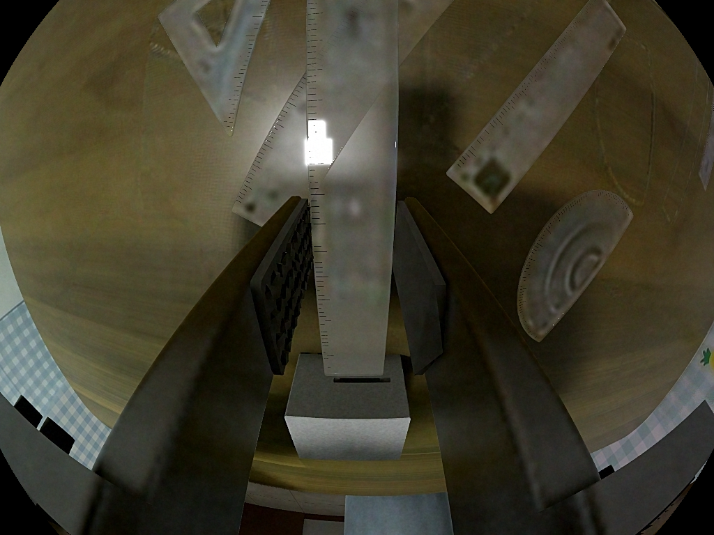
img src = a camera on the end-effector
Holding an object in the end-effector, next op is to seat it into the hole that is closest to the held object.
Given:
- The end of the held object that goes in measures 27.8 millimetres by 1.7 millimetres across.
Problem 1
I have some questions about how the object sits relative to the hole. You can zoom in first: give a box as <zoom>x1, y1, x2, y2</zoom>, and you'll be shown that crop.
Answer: <zoom>170, 120, 490, 440</zoom>
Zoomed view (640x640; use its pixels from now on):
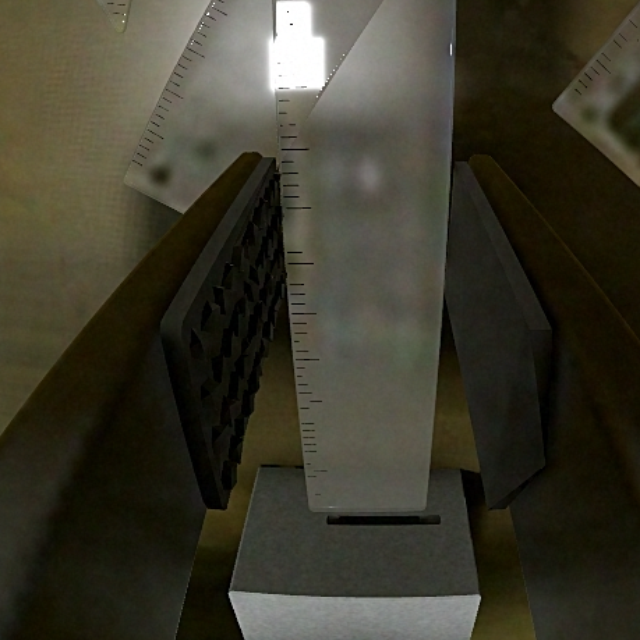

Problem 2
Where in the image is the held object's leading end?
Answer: x=366, y=511

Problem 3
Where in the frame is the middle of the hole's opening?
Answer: x=383, y=520

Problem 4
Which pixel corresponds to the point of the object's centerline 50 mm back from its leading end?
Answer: x=365, y=335

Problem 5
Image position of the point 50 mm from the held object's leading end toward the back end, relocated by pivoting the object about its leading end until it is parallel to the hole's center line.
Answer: x=364, y=330

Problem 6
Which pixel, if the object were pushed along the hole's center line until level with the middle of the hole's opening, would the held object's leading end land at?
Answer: x=367, y=536

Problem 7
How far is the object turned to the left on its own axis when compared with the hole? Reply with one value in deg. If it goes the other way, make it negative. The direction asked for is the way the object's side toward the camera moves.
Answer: 0

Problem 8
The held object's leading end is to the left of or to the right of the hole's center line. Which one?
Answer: Left

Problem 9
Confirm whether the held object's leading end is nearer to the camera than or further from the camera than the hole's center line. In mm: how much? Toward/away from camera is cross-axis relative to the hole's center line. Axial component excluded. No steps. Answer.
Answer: Nearer, 5.6 mm

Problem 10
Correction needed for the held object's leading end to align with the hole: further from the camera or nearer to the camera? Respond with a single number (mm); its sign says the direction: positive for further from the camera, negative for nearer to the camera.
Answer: 5.6

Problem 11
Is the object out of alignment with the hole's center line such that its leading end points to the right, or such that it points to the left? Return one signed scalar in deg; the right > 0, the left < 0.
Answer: 0

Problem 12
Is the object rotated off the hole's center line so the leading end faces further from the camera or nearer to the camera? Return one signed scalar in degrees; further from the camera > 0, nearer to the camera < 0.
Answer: 2

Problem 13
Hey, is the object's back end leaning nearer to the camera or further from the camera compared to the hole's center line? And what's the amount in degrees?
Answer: Nearer, 2°

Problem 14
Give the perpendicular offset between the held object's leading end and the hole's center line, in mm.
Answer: 7.0 mm
